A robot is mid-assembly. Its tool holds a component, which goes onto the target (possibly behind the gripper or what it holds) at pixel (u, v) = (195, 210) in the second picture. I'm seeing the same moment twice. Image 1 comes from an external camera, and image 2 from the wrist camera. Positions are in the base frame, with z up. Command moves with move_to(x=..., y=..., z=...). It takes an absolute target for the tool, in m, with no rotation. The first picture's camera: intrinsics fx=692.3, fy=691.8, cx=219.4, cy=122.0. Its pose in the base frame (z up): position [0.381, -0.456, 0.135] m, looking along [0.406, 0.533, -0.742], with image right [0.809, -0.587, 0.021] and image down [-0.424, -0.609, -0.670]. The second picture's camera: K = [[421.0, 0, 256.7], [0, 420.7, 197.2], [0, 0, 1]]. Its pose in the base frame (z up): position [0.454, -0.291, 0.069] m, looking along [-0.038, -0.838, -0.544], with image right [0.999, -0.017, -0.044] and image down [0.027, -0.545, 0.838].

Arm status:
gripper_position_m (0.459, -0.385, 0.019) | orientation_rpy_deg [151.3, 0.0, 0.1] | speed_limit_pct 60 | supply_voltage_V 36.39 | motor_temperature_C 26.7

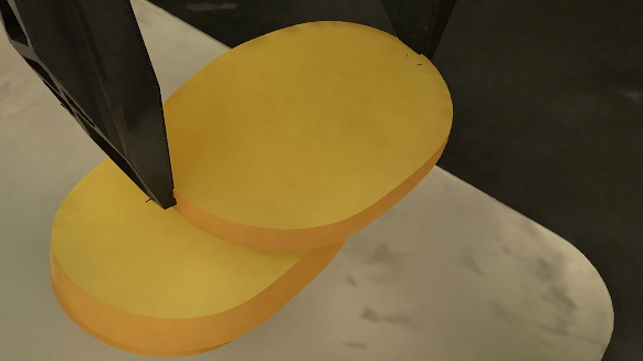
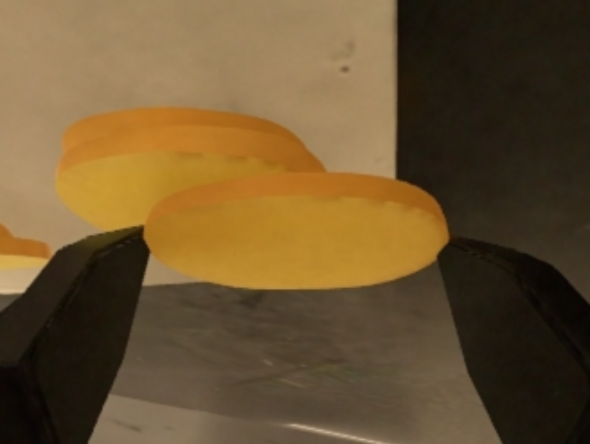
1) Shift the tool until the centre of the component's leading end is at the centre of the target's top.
move_to(x=0.434, y=-0.385, z=0.014)
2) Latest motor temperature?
26.7 C
